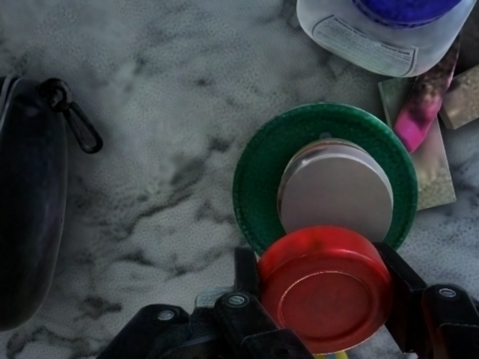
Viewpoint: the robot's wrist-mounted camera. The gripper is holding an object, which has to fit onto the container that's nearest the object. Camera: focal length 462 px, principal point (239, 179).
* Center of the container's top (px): (335, 211)
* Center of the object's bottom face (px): (317, 279)
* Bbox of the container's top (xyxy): [280, 156, 392, 263]
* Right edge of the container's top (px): (393, 206)
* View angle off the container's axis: 13 degrees
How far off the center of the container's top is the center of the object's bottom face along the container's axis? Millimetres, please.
Hard to tell when looking along the axis: probably 1 to 19 mm. A look from the side would settle it.
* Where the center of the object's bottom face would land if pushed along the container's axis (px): (317, 263)
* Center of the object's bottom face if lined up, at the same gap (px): (338, 222)
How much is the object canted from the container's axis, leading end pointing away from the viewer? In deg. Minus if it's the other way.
-21
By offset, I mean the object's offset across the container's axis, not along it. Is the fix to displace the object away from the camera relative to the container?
No
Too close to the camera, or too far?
Too far.
